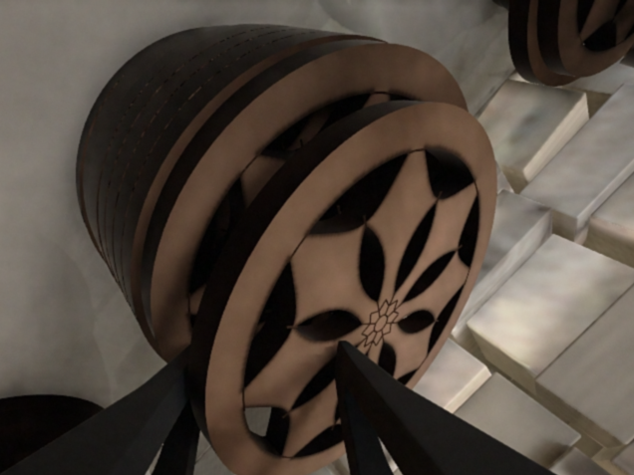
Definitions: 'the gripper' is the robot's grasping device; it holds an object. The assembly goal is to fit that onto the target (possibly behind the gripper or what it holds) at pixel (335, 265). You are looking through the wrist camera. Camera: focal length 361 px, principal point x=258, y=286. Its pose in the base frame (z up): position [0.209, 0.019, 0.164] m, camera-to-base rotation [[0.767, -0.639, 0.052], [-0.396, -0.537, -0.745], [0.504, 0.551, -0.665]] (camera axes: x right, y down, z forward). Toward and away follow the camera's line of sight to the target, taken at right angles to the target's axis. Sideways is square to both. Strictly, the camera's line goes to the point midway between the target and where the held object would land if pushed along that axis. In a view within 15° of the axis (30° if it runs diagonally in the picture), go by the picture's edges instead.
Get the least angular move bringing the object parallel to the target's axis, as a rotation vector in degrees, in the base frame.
[4, -8, 0]
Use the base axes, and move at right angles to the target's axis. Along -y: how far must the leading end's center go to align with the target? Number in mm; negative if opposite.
-11
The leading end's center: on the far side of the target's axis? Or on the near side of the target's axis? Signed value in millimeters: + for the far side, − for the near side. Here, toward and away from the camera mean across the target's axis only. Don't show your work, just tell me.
9
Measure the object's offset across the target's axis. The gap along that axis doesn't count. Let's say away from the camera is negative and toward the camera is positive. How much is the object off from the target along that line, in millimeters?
-9 mm
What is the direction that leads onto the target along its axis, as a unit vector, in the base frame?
[0.00, 0.00, -1.00]
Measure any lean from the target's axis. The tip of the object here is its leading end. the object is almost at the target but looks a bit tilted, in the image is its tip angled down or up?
its tip is angled down.
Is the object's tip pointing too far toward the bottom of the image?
Yes
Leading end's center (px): x=358, y=310
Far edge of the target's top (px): x=394, y=317
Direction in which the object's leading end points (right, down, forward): [-0.58, -0.42, 0.70]
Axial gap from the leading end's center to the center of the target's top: 14 mm
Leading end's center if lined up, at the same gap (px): x=362, y=286
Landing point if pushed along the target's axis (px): x=333, y=288
